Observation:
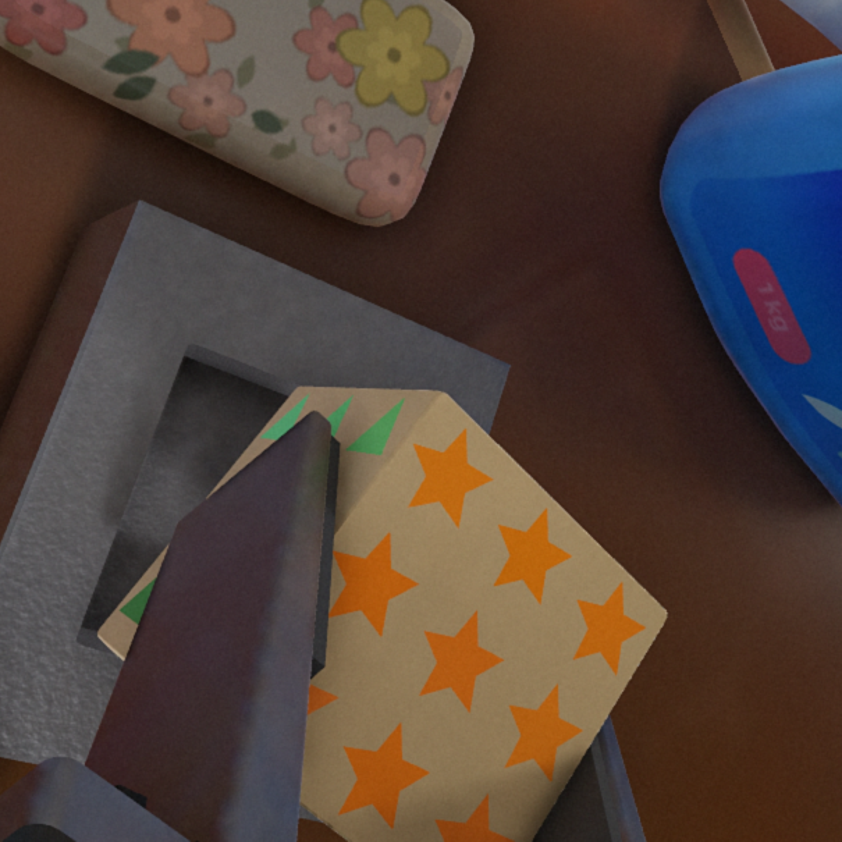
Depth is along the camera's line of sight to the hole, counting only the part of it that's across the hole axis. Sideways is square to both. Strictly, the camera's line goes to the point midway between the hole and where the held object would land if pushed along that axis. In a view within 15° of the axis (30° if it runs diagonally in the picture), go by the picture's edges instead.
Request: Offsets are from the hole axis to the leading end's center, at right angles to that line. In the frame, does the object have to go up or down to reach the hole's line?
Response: It has to go up in the frame.

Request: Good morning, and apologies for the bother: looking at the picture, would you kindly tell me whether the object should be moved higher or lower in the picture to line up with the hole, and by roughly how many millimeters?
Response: Higher, by 8.2 mm

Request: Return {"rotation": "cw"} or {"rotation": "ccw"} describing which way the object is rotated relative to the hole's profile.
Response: {"rotation": "cw"}

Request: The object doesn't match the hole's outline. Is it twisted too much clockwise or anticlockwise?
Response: clockwise
